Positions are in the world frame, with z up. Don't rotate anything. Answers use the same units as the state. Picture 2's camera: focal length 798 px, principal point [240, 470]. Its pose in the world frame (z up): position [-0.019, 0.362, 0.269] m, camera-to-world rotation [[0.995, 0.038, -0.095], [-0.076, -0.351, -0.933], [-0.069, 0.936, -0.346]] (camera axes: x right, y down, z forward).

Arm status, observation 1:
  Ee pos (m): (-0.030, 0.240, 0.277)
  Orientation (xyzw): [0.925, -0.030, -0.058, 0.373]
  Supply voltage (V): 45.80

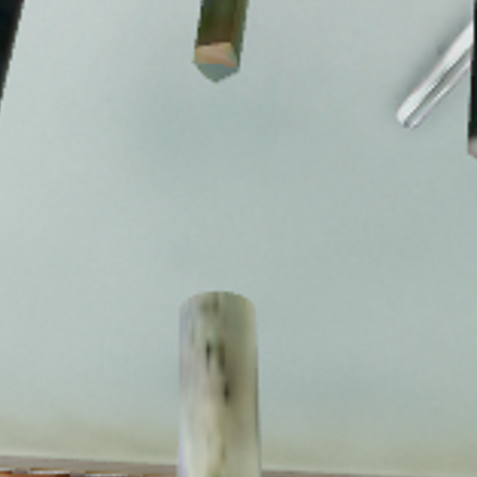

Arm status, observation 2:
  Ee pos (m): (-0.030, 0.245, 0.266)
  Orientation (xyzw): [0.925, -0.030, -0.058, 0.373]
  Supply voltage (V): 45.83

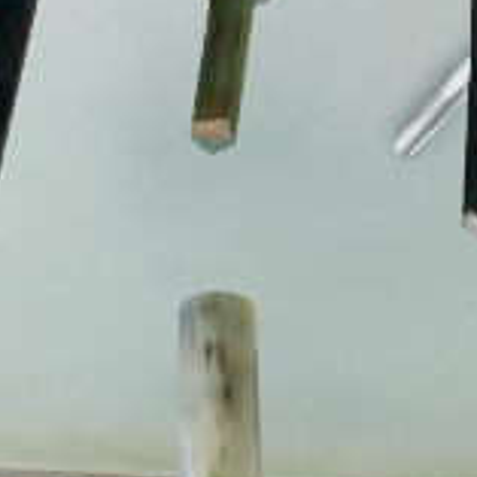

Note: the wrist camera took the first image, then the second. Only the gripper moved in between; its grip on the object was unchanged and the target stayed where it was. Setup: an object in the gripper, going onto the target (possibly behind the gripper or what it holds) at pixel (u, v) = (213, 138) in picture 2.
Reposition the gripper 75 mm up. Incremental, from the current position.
(0.000, 0.000, 0.075)

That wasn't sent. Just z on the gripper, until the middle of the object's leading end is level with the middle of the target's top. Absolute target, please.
(-0.030, 0.245, 0.231)
